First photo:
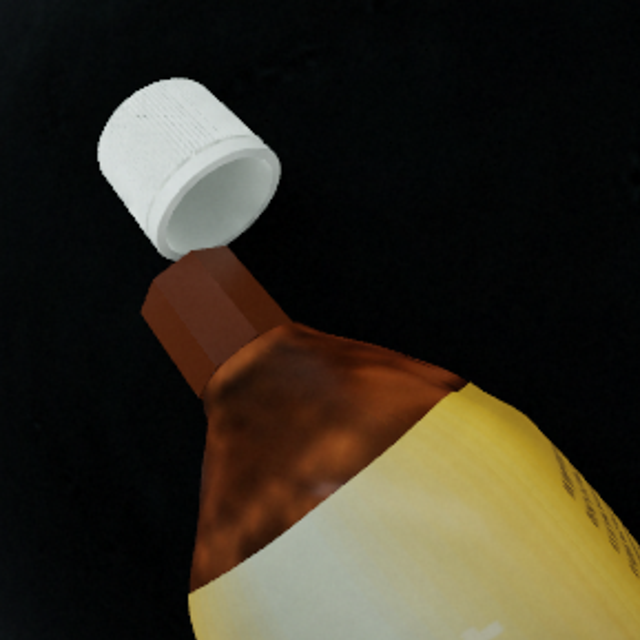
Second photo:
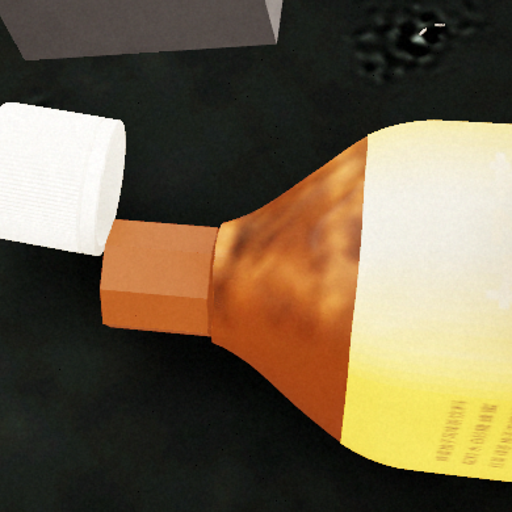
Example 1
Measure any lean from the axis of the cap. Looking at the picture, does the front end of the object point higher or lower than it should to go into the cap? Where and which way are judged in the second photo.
lower
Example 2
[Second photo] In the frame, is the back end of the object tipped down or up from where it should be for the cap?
up
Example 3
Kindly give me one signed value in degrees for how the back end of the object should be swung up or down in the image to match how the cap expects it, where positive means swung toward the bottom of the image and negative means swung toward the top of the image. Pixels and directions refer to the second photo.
+5°
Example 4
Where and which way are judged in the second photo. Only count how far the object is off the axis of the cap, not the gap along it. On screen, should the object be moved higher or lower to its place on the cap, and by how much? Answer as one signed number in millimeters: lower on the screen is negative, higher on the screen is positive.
+18 mm
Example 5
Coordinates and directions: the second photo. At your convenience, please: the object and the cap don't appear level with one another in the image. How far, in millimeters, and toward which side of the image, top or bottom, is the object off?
Toward the bottom, 18 mm
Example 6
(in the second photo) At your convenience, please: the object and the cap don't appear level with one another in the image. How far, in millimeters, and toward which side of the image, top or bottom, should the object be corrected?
Toward the top, 18 mm
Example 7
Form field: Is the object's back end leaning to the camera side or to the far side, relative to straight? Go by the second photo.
The back end leans 3° to the camera side.
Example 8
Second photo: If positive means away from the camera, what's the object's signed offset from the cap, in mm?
-4 mm
